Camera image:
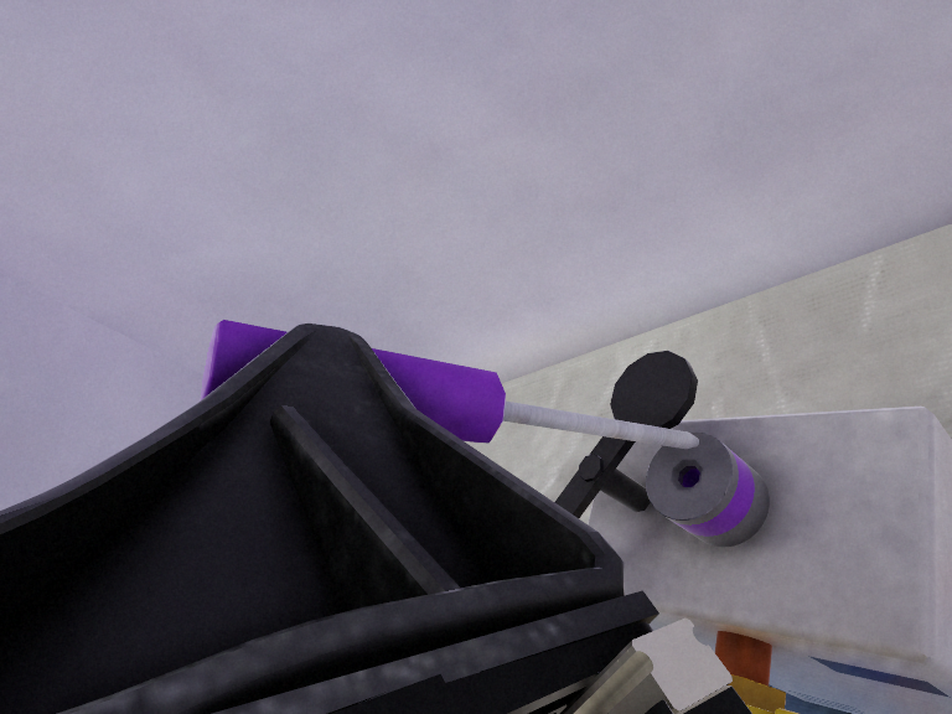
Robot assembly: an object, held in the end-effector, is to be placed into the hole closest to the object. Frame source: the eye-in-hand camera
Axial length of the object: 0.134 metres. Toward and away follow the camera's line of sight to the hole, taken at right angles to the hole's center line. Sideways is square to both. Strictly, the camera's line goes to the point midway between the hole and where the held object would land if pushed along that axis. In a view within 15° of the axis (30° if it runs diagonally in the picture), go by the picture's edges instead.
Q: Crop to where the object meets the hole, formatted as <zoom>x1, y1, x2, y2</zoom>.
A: <zoom>620, 360, 800, 540</zoom>
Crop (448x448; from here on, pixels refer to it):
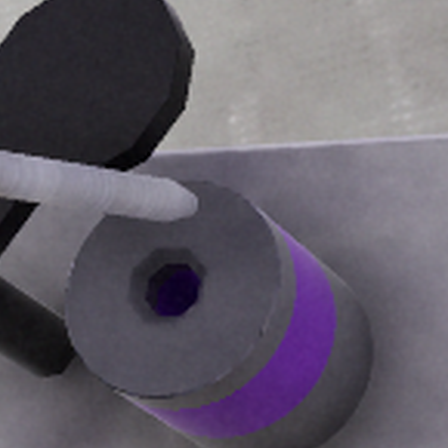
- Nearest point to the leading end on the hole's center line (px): [143, 267]
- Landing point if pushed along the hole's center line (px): [212, 222]
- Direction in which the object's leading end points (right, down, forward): [0.88, 0.18, 0.45]
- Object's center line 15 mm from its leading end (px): [95, 189]
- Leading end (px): [190, 204]
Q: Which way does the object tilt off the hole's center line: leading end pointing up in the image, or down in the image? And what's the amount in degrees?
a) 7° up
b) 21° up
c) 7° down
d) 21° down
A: b
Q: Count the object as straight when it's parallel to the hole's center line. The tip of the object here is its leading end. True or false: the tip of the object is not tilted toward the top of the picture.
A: False
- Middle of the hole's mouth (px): [166, 285]
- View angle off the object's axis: 43°
